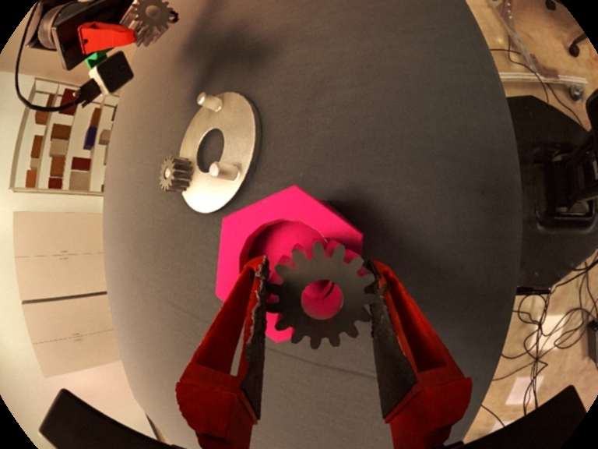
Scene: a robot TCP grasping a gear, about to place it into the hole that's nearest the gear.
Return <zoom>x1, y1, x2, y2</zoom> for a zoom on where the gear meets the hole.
<zoom>190, 110, 480, 400</zoom>
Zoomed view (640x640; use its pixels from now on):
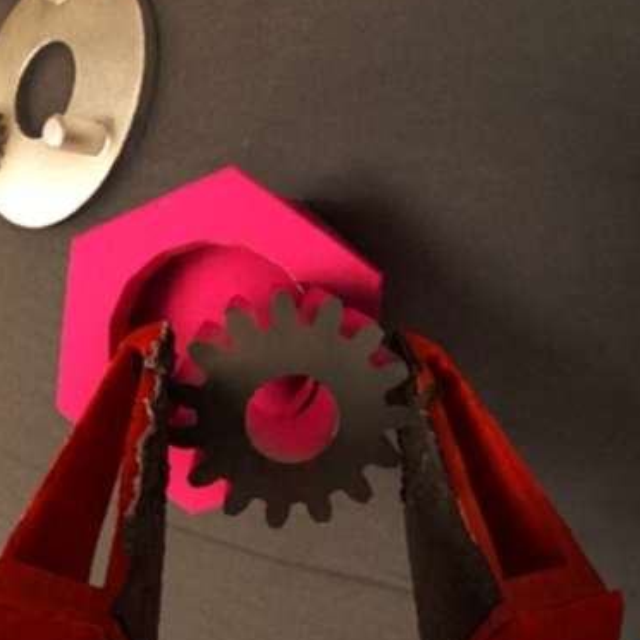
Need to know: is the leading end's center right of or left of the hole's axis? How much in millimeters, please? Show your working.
Leading end at (283, 382), hole at (211, 348)
Gap along the axis ≈ 1.8 mm
Pushed straight in, it lands at (283, 381)
Its miss has a component of 72.6 px right
Scale that way ≈ 4.64 px/mm
Offset = 72.6 / 4.64 = 15.6 mm
Answer: 15.6 mm right
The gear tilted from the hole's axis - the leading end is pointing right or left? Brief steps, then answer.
Leading end at (283, 382)
20 mm back along its center line: (290, 409)
If it were straight, that would be at (283, 405)
The difference has a component of 7.0 px right
At about 5.74 px/mm, that's 7.0 / 5.74 = 1.2 mm
Its rear end leans asin(1.2 / 20) = 3° that way, so its leading end points left
Answer: Left
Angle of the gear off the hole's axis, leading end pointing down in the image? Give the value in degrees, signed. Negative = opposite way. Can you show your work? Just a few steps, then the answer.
Leading end at (283, 382)
20 mm back along its center line: (290, 409)
If it were straight, that would be at (283, 405)
The difference has a component of 4.5 px down in the image
At about 5.49 px/mm, that's 4.5 / 5.49 = 0.8 mm
Its rear end leans asin(0.8 / 20) = 2° that way, so its leading end points up in the image
Answer: -2
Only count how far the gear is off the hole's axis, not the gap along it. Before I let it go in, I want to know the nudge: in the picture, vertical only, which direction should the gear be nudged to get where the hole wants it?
Up
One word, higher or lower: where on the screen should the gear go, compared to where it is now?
higher
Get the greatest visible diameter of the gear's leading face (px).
197
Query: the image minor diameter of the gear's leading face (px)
189
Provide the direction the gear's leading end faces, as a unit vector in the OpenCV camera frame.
[0.02, 0.01, 1.00]
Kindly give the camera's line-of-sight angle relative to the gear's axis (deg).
14
